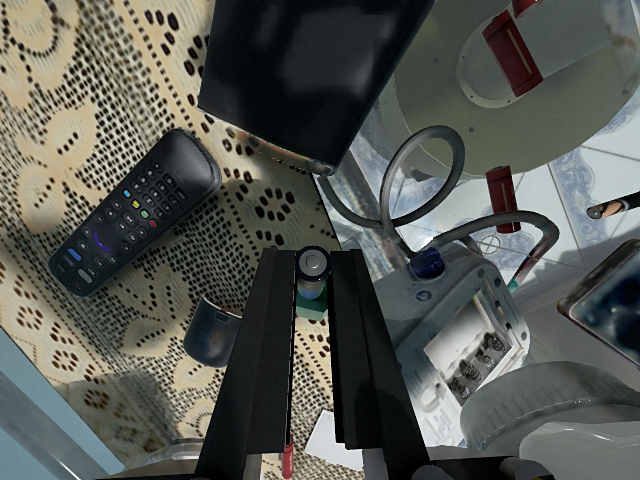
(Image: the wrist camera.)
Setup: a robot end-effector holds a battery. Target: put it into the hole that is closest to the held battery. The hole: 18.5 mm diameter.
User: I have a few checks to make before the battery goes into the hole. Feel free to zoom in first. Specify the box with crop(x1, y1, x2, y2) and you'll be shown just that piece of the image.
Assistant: crop(240, 200, 350, 310)
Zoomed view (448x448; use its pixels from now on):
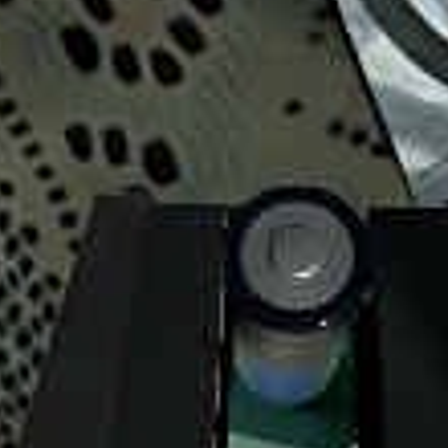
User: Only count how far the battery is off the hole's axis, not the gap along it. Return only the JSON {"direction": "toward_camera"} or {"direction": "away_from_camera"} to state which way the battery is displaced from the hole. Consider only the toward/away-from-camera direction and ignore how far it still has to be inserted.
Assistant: {"direction": "toward_camera"}
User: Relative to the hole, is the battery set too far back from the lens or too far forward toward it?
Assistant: Too far forward toward the lens, 2.2 mm.
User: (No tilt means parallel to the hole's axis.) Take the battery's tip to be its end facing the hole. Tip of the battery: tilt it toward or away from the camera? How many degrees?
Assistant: Toward, 7°
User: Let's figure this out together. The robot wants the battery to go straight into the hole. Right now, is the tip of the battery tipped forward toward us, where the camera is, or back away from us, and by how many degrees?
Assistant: Back away from us, 7 degrees.
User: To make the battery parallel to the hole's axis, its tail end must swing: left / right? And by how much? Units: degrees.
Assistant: Left, 1 degree
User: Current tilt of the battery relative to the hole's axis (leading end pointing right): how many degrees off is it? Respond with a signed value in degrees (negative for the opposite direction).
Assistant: -1
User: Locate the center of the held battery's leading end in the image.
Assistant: [286, 356]
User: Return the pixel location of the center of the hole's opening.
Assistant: [305, 346]
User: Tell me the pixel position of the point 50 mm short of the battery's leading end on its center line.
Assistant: [297, 250]
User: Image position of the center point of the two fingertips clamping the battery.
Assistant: [295, 287]
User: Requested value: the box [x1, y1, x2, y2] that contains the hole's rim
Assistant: [242, 287, 369, 411]
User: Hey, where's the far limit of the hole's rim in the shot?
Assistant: [311, 287]
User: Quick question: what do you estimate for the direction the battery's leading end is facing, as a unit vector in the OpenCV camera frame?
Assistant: [-0.06, 0.40, 0.91]
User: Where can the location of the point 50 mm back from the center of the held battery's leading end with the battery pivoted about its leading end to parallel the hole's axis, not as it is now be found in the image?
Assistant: [296, 189]
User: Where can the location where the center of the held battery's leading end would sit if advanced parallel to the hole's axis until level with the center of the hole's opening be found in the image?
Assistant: [286, 359]
